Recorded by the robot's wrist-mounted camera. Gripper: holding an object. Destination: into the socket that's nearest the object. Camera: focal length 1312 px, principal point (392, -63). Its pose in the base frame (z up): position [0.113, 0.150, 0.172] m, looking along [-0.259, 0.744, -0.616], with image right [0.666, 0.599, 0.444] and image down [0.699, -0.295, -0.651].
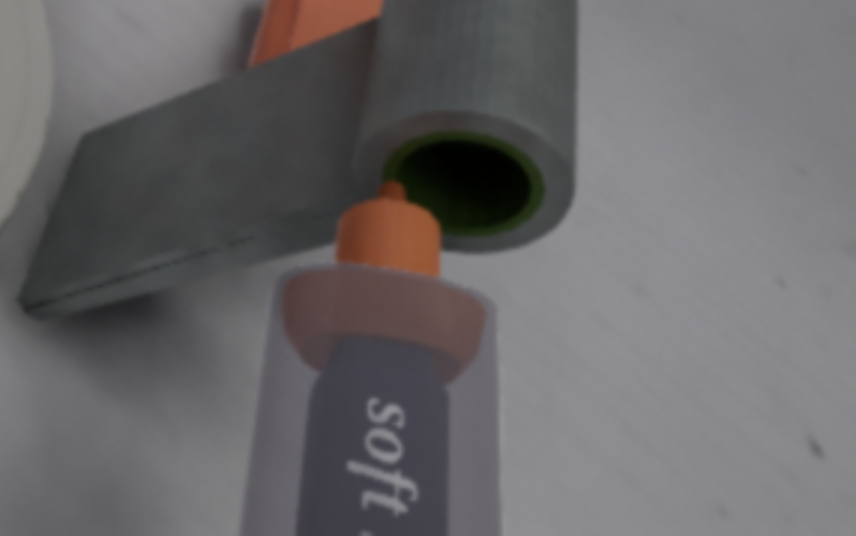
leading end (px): (392, 183)
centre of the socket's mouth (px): (462, 185)
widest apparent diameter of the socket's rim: 136 px
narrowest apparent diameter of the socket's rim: 87 px
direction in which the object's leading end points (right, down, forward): [0.04, -0.65, 0.76]
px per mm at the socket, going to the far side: 5.5

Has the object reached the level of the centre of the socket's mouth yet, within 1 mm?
yes
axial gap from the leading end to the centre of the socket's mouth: 1 mm
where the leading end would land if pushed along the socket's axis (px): (392, 179)

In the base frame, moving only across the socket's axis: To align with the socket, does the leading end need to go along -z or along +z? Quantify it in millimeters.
+z, 4 mm

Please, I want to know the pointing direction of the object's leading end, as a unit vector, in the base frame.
[-0.62, 0.78, -0.02]

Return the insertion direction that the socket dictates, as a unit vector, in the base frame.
[-0.57, 0.82, 0.00]

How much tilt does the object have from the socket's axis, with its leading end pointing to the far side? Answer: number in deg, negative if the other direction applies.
-1

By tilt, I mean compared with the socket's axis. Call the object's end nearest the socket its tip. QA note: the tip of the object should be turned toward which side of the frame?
Right

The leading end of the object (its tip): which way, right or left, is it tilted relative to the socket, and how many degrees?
Left, 4°

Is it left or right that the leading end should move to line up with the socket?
right
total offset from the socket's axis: 8 mm
